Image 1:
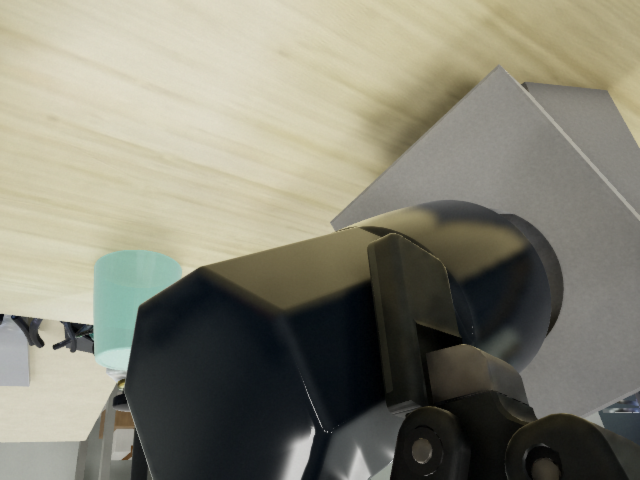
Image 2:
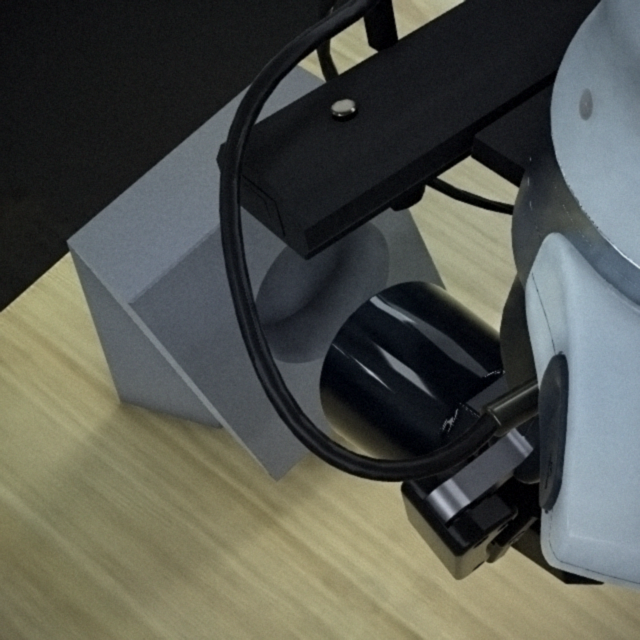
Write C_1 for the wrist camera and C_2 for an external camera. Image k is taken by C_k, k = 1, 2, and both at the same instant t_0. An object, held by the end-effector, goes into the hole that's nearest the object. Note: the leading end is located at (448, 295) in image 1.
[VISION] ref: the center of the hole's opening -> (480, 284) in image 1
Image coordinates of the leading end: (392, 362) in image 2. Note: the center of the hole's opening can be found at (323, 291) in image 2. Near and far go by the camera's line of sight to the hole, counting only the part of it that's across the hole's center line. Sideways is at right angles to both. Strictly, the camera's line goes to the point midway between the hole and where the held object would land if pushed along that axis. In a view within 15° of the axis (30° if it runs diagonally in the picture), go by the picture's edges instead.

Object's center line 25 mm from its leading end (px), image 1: (424, 307)
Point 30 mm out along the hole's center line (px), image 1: (457, 286)
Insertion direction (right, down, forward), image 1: [0.61, 0.04, 0.79]
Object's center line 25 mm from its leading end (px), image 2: (428, 388)
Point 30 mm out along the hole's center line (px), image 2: (362, 322)
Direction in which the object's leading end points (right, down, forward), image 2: [-0.55, -0.40, 0.73]
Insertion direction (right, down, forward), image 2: [-0.58, -0.49, 0.65]
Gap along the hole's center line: 64.5 mm
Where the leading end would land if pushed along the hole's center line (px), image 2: (307, 292)
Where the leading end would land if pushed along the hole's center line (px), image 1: (500, 289)

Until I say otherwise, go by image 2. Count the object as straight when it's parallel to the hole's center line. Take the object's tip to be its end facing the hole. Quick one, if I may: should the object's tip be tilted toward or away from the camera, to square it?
Toward

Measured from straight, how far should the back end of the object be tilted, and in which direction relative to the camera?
7°, away from the camera

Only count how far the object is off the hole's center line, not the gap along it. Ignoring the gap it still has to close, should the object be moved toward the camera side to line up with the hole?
No

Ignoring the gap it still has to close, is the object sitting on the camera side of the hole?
Yes

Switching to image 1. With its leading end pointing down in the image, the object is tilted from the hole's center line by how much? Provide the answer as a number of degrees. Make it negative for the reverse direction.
-7

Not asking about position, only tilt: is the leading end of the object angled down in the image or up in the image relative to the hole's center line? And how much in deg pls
7 degrees up
